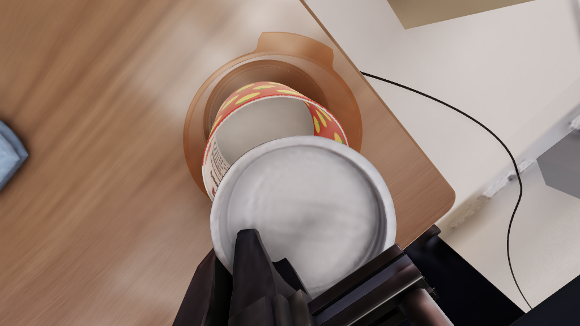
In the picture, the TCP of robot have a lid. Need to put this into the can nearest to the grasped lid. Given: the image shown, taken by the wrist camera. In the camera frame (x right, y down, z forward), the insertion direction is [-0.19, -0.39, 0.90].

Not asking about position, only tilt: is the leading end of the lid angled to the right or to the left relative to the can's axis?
Right

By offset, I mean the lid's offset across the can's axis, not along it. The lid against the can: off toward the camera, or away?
away

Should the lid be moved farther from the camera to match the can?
No

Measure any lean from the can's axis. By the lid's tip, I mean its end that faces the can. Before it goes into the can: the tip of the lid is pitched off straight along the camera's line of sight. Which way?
Away from the lens

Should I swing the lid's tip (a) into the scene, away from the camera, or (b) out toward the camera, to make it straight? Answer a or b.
b
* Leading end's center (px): [301, 218]
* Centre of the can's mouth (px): [280, 171]
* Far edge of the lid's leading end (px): [324, 284]
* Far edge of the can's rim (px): [301, 224]
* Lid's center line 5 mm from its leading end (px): [301, 223]
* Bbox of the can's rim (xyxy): [205, 97, 348, 229]
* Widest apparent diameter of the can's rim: 146 px
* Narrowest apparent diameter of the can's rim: 130 px
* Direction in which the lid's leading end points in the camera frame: [0.01, -0.14, 0.99]
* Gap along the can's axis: 14 mm
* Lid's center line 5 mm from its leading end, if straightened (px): [304, 226]
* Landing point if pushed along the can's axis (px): [293, 200]
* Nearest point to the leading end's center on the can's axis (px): [286, 186]
